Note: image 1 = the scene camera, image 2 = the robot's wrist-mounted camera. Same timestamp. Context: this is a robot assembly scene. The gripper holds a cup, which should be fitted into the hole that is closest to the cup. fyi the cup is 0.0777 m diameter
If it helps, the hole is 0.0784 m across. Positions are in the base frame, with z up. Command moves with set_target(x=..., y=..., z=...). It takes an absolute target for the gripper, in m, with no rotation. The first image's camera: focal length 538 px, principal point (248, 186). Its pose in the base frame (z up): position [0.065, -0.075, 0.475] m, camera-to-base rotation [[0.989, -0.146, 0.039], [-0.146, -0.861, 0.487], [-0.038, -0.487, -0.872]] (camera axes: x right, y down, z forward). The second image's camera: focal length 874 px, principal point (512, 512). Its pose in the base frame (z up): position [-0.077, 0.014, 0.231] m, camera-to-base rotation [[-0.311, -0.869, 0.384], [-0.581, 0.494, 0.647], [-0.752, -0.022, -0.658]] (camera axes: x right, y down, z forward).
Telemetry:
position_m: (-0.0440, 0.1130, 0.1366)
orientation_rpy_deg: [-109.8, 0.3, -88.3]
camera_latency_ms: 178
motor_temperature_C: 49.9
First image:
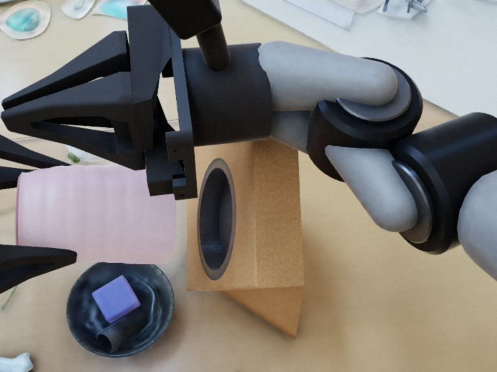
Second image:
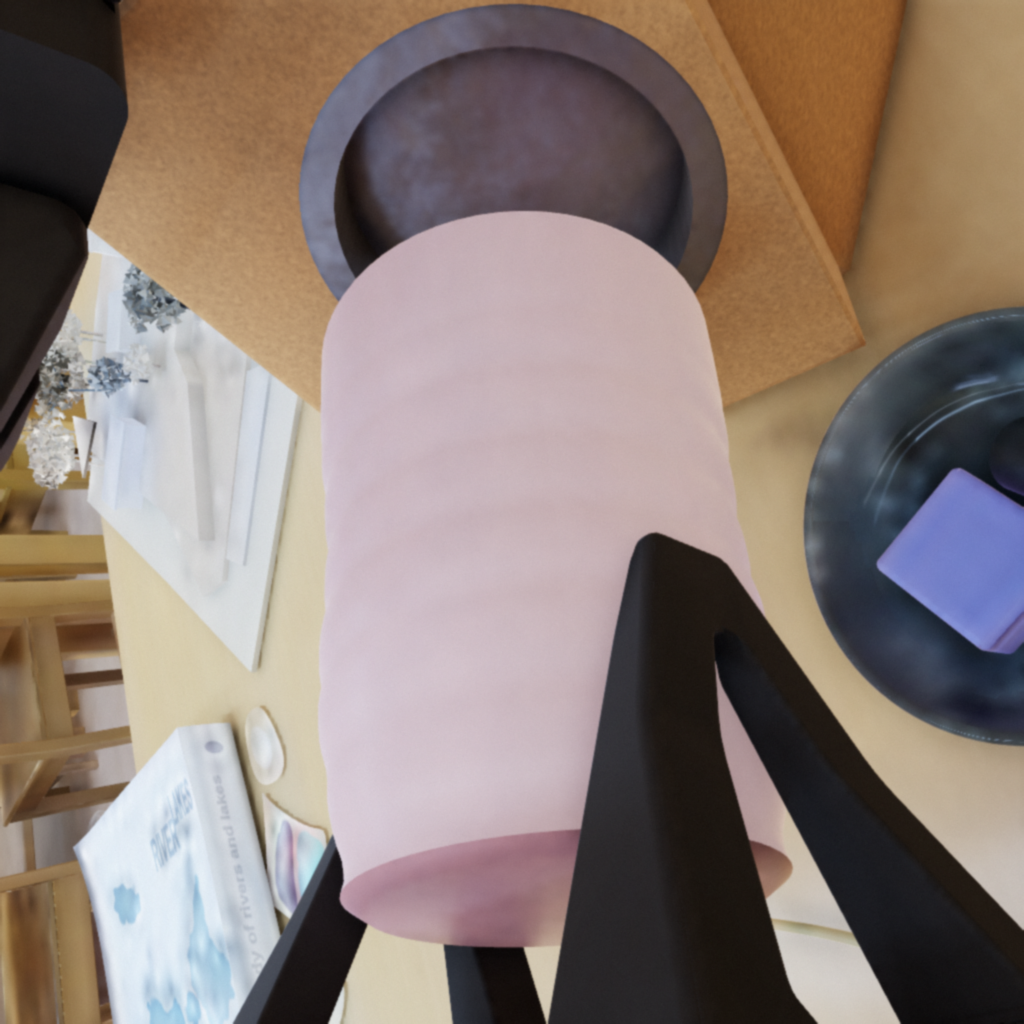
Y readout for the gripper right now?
0.1130 m
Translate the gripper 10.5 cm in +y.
set_target(x=-0.0440, y=0.2180, z=0.1366)
